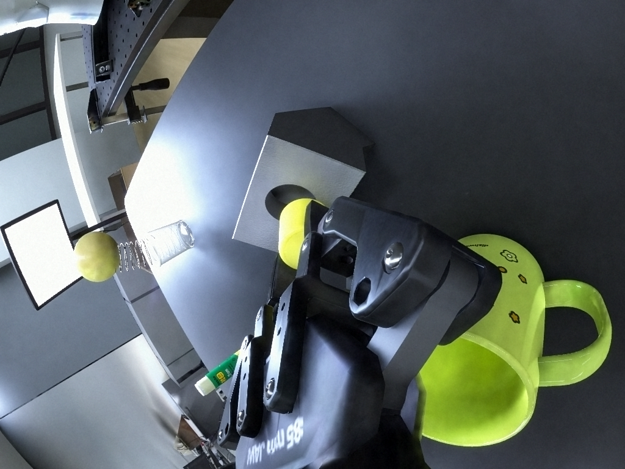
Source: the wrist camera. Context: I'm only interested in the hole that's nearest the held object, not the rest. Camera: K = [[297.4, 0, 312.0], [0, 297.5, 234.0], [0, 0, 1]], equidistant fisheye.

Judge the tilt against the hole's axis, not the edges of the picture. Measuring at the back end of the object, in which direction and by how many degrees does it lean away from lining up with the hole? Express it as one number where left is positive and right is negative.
-5°

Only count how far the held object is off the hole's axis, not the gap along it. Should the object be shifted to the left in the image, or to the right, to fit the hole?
It should be shifted to the left.

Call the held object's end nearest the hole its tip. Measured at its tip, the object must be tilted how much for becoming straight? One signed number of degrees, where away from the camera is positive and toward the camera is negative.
-14°

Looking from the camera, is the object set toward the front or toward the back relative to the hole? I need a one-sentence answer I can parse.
It is set toward the back.

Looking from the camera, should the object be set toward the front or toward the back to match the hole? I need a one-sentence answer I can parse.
It should be set toward the front.
